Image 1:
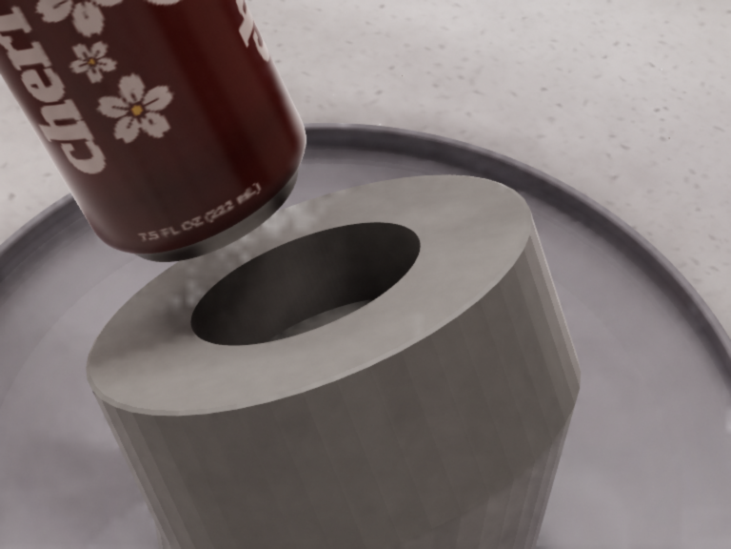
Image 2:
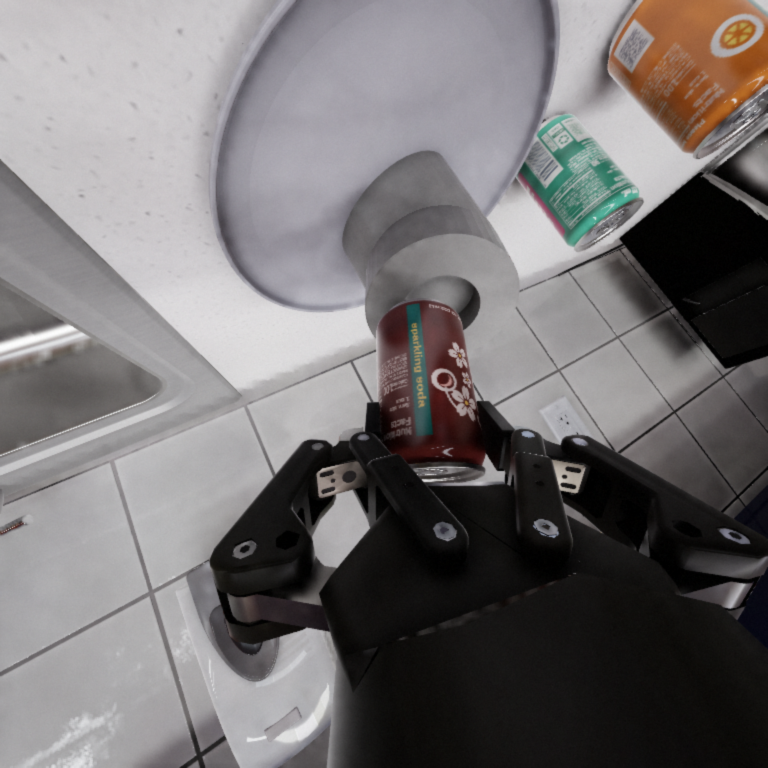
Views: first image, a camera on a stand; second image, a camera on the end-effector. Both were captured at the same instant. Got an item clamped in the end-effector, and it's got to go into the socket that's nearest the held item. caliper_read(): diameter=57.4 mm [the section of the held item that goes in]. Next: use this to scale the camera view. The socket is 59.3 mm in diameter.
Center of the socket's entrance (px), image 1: (304, 280)
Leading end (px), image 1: (213, 204)
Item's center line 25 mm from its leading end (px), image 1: (169, 121)
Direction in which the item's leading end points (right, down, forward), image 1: [0.37, 0.76, 0.53]
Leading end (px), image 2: (417, 321)
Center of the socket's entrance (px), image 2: (440, 310)
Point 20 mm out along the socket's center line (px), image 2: (444, 328)
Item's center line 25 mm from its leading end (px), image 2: (420, 351)
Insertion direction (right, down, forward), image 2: [-0.02, -0.79, 0.62]
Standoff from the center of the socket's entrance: 21 mm
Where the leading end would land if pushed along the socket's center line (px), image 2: (415, 302)
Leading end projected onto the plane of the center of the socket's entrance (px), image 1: (244, 278)

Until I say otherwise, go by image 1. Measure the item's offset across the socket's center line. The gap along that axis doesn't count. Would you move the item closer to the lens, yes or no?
Yes

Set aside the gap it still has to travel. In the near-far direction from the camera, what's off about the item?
It's too far from the camera.

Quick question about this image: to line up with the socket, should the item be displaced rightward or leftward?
It should be displaced rightward.

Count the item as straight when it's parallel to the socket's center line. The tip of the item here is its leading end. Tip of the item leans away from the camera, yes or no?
Yes

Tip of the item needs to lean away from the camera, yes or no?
No

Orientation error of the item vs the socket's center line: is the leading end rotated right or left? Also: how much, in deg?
Right, 5 degrees

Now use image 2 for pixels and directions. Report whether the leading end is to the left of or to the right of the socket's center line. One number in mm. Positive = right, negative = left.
-17
